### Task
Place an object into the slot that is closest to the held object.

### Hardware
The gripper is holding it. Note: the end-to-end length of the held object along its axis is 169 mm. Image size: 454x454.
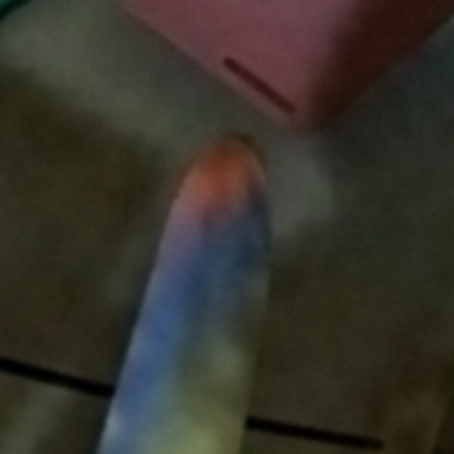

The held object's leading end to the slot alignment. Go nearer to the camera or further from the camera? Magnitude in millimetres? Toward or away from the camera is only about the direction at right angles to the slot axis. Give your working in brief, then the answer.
Leading end at (243, 145), slot at (260, 86)
Gap along the axis ≈ 12.7 mm
Pushed straight in, it lands at (255, 98)
Its miss has a component of 13.2 px further from the camera
Scale that way ≈ 4.67 px/mm
Offset = 13.2 / 4.67 = 2.8 mm
So: 2.8 mm nearer

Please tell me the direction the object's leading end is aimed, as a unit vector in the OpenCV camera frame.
[0.21, -0.57, 0.79]

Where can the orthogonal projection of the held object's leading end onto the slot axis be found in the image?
(248, 132)

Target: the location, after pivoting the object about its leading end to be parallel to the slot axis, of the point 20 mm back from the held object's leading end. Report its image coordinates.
(220, 233)

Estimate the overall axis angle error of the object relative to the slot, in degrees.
1
